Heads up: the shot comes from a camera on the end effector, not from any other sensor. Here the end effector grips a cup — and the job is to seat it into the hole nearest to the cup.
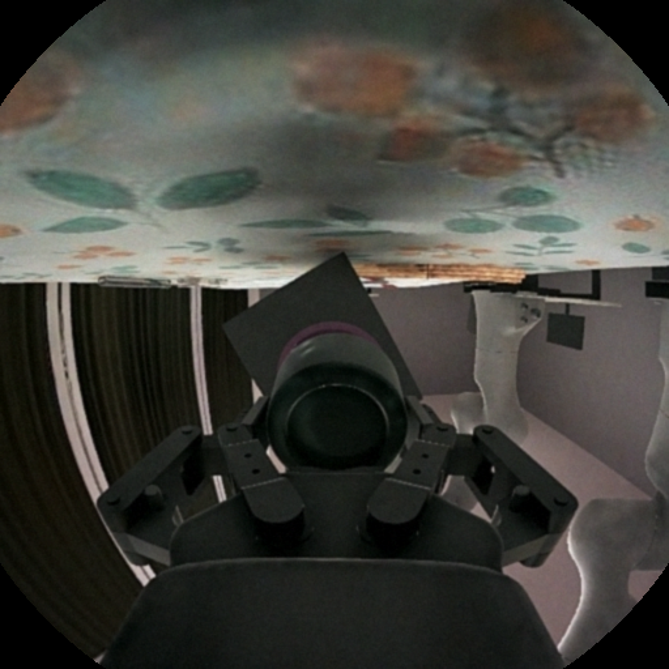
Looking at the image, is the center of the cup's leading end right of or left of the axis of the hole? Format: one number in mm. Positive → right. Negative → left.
4
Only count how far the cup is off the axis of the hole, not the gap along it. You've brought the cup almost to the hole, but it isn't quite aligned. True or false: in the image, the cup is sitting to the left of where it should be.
False
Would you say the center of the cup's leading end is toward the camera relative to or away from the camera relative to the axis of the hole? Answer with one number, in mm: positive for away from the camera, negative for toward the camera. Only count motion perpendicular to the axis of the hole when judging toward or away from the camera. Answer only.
-5
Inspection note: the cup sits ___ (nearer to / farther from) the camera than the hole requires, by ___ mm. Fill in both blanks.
Nearer to, 5 mm
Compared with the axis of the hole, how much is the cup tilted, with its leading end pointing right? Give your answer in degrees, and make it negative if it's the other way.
0
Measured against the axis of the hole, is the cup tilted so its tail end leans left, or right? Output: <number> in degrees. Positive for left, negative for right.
0
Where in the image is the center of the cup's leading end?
[337, 395]
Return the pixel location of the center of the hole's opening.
[332, 378]
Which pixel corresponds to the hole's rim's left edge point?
[283, 374]
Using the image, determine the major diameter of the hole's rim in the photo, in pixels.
98
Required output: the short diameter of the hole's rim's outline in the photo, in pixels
94
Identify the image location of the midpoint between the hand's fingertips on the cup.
[337, 413]
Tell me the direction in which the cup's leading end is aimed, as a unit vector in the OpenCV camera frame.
[0.01, -0.14, 0.99]
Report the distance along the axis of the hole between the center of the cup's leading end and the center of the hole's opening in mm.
Can't tell exactly at this size: probably 48 to 71 mm. A closer look would settle it.
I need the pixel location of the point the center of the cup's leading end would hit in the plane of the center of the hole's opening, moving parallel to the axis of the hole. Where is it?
[337, 372]
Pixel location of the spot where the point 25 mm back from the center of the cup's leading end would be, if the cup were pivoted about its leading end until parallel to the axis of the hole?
[336, 412]
